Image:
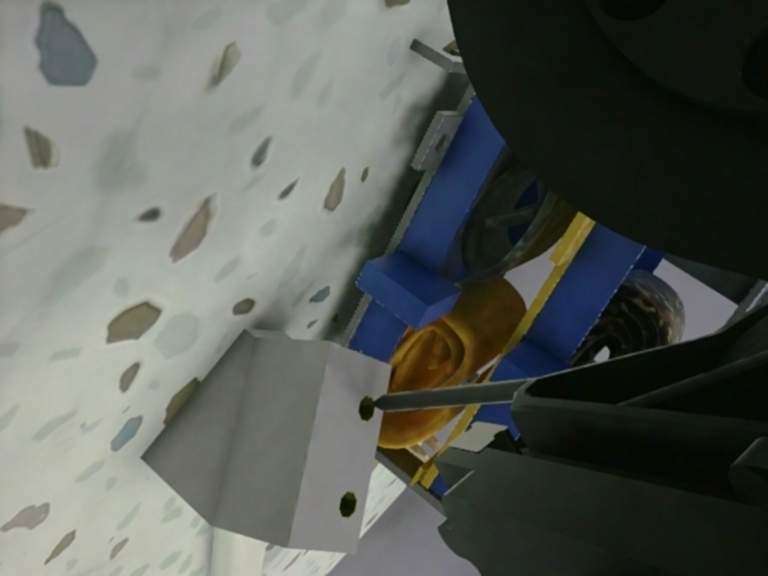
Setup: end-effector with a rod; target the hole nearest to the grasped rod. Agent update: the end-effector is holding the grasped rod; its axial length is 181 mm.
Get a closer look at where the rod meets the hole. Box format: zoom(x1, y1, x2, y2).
zoom(320, 350, 450, 480)
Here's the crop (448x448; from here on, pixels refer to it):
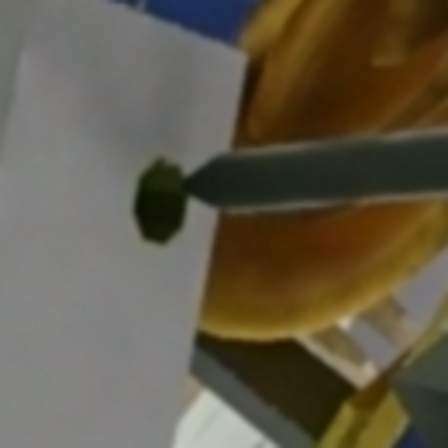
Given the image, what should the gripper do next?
Tilt the rod's back end 7° toward the bottom of the picture and 16° away from the viewer, pivoting on its leading end. Shift the rod 2.1 mm toward the bottom of the picture. Then slide it straight in.
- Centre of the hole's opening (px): (161, 202)
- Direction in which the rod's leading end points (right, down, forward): [-0.58, 0.17, 0.79]
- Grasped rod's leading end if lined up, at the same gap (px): (187, 205)
